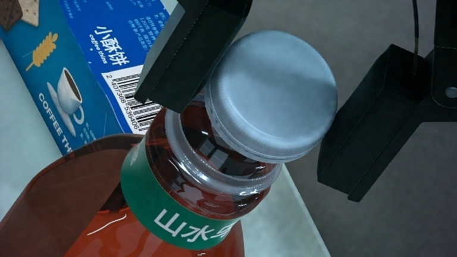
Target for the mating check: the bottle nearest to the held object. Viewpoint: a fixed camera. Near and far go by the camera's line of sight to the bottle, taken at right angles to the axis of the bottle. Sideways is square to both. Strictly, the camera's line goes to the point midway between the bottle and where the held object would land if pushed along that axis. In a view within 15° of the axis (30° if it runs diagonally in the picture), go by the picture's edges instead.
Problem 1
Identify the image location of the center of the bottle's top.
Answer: x=245, y=112
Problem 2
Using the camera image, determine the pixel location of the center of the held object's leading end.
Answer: x=266, y=102
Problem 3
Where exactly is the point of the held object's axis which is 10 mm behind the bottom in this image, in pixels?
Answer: x=277, y=89
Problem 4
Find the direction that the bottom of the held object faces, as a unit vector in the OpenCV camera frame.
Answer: [-0.33, 0.37, 0.87]
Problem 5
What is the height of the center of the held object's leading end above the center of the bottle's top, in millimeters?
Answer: 7
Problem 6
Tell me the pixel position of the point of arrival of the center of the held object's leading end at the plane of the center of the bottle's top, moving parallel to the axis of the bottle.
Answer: x=255, y=114
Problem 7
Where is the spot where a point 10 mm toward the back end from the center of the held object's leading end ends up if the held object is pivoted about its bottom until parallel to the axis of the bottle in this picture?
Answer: x=281, y=83
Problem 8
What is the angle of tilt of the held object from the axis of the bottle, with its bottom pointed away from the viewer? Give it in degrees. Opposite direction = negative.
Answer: 14
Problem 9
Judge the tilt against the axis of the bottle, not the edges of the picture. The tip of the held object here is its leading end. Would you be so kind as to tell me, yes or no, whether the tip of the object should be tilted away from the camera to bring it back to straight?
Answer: No
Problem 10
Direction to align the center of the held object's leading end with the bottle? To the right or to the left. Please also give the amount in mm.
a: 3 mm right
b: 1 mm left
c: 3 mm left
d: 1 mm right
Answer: c
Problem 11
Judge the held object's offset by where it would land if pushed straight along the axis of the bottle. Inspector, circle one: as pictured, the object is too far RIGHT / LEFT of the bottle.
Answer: Right
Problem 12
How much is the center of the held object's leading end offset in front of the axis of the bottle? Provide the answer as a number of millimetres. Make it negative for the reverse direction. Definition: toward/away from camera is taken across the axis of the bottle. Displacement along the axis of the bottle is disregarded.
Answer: -2
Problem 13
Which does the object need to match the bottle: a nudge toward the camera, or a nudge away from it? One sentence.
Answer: It needs a nudge toward the camera.
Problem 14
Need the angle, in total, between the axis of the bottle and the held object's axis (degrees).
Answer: 14
